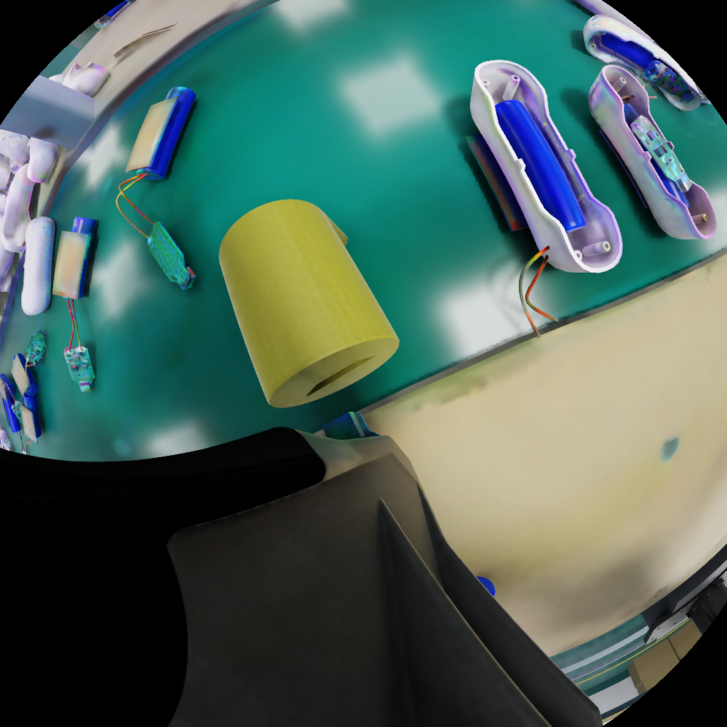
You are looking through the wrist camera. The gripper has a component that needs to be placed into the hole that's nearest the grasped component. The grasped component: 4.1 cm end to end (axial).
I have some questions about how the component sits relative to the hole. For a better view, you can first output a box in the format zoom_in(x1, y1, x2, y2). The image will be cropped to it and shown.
zoom_in(220, 290, 400, 470)
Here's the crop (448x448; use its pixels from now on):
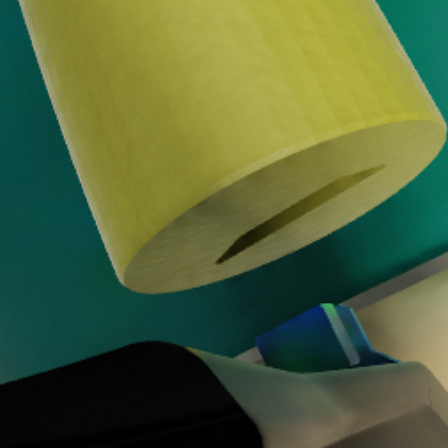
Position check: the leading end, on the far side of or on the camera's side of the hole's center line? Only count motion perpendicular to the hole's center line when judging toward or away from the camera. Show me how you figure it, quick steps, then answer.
Leading end at (294, 320), hole at (289, 215)
Gap along the axis ≈ 9.3 mm
Pushed straight in, it lands at (258, 245)
Its miss has a component of 14.0 px away from the camera
Scale that way ≈ 2.13 px/mm
Offset = 14.0 / 2.13 = 6.6 mm
Final answer: far side
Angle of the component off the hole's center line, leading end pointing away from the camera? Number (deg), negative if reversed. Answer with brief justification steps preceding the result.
If it were straight, the component would be seen about 84° from end-on
It's seen about 85° from end-on
Its rear end leans 85 - 84 = 1° away from the camera, so its leading end points towards the camera
Final answer: -1
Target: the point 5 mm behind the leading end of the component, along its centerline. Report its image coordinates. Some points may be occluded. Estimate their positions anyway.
(314, 361)
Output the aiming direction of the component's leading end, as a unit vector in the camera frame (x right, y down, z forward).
[-0.44, -0.87, 0.22]
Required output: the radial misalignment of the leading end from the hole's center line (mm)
7.9
